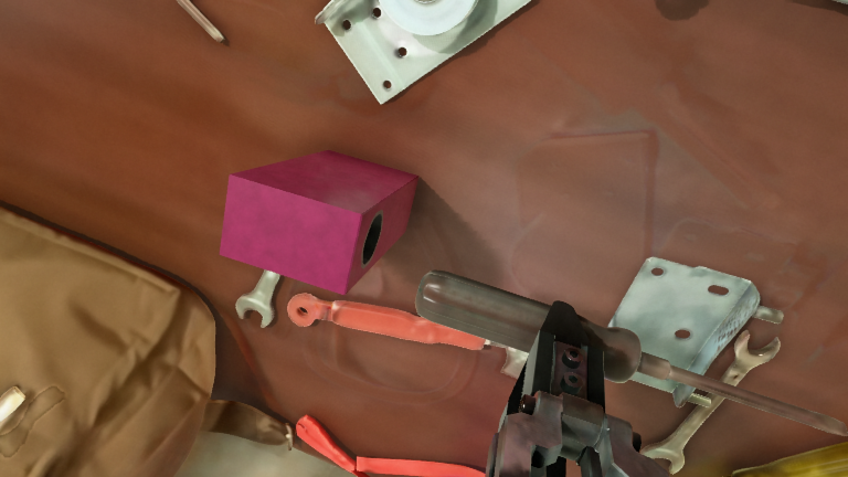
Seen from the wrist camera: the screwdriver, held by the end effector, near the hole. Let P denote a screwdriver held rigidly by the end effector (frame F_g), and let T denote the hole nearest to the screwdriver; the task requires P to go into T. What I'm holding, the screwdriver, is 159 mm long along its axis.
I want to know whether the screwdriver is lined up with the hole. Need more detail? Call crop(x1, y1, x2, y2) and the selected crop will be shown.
crop(340, 130, 650, 440)
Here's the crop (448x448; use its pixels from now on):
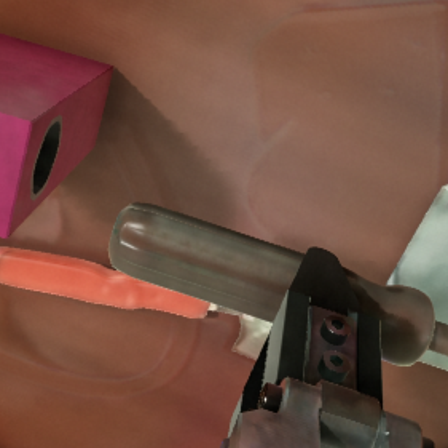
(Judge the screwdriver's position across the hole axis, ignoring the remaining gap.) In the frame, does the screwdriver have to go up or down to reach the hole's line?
It has to go up in the frame.
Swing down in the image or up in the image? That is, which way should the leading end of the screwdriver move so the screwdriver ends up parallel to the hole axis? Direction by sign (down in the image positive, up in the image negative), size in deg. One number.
+0.5
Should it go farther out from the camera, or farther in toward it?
Farther out from the camera, 5.6 mm.
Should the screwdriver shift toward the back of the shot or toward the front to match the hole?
Toward the back
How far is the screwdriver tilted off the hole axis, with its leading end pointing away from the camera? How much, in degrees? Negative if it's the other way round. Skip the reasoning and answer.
+0.8
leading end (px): [114, 231]
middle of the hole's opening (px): [46, 157]
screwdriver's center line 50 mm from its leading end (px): [293, 290]
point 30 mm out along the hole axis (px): [147, 188]
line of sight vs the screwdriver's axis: 83.3°
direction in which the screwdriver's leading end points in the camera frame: [-0.95, -0.29, 0.14]
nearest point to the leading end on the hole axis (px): [131, 183]
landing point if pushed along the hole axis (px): [27, 203]
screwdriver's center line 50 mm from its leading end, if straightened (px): [293, 288]
